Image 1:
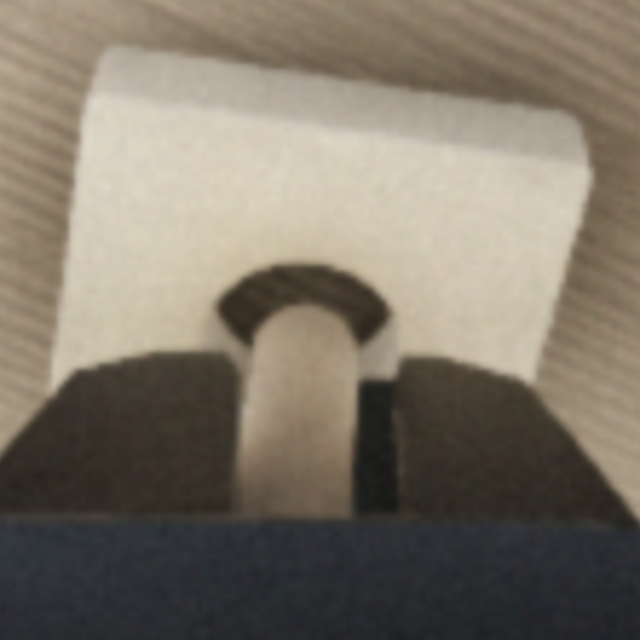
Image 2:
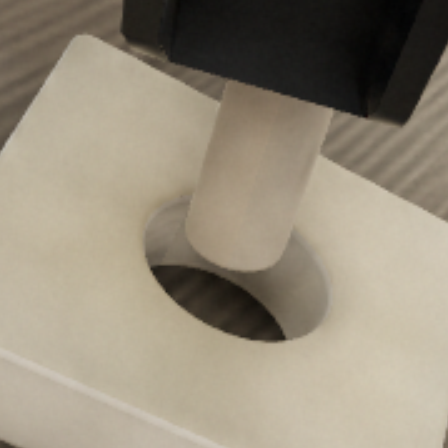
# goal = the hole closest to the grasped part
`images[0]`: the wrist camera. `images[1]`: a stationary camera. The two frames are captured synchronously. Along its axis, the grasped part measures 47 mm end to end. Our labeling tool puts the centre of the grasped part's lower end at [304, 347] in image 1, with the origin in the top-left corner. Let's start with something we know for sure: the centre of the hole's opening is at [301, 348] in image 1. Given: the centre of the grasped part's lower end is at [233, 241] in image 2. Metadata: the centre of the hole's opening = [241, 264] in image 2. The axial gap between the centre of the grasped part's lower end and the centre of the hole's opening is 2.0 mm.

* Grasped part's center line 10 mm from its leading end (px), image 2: [260, 157]
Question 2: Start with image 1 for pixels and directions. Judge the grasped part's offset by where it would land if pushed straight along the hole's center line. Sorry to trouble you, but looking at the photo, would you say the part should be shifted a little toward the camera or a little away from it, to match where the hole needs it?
away
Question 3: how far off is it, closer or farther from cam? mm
closer, 1.6 mm
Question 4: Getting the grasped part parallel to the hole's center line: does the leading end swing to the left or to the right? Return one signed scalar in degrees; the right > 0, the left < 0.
0
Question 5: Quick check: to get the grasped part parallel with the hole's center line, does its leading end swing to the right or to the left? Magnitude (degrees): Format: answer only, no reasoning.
0°
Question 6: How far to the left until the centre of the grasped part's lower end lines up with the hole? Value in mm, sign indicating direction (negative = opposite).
0.3
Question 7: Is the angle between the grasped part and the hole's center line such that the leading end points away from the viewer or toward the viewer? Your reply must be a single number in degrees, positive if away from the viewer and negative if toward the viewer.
8
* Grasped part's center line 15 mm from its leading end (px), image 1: [301, 432]
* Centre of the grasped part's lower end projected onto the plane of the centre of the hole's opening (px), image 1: [305, 334]
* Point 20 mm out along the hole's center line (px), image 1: [293, 493]
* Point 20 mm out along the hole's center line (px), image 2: [331, 107]
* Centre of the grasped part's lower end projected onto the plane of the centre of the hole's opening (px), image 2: [225, 255]
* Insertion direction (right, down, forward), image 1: [-0.03, -0.50, 0.86]
